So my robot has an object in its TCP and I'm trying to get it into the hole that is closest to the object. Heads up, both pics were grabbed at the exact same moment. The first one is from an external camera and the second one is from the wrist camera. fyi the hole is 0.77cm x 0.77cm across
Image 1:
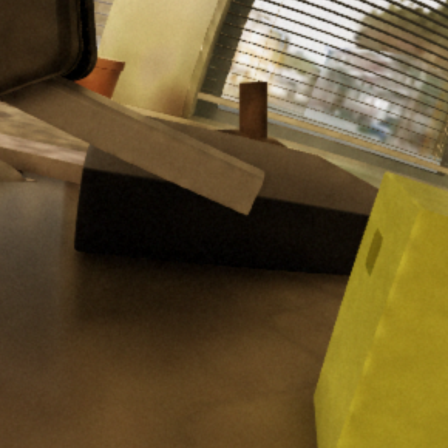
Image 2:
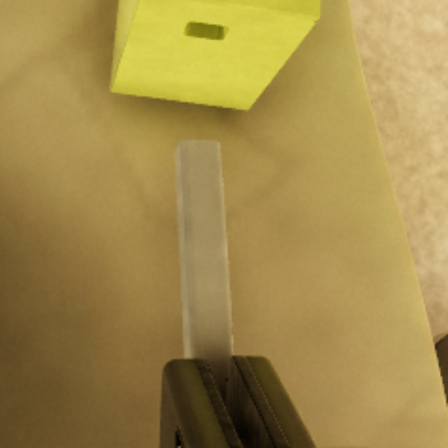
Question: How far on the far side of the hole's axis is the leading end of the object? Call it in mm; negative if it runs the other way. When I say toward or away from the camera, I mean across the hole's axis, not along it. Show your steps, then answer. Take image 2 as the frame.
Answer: Image 2: leading end at (196, 148), hole at (205, 31)
Image 1: leading end at (255, 193), hole at (373, 251)
Let g be the gap along the axis, d the offset away from image 2's camera, and s the offset to the right in image 2
s ≈ 0.1 mm
In image 2 it looks 20.0 mm out along the axis: 0.93 g + 0.36 d = 20.0
In image 1 it looks -4.4 mm across the axis (down is positive): 0.99 d + 0.14 s = -4.4
Solving: g = 23.2 mm, d = -4.5 mm
So: -4.5

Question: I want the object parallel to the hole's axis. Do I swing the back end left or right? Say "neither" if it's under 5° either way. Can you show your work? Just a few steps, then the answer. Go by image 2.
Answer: Leading end at (196, 148)
30 mm back along its center line: (206, 319)
If it were straight, that would be at (180, 323)
The difference has a component of 25.4 px right
At about 6.08 px/mm, that's 25.4 / 6.08 = 4.2 mm
Its back end leans asin(4.2 / 30) = 8° that way, so its leading end points left
So: Left

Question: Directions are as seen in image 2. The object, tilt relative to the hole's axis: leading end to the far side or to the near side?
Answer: Far side

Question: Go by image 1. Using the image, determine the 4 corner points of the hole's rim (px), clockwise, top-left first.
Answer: (377, 226), (383, 238), (369, 279), (364, 263)

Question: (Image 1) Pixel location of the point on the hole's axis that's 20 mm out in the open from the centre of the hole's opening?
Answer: (266, 222)

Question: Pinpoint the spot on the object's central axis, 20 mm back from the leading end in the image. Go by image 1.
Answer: (152, 145)

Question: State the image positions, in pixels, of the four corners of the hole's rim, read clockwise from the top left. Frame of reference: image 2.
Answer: (188, 20), (230, 26), (222, 41), (181, 35)

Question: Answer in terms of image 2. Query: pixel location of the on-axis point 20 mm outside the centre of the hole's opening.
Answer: (197, 137)

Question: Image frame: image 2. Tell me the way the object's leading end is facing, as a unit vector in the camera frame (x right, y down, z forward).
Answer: [-0.01, -0.95, 0.30]

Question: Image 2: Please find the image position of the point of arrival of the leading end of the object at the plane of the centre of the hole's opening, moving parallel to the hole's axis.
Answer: (206, 22)

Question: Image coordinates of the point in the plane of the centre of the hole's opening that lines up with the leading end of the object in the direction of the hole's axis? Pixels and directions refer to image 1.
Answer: (380, 228)
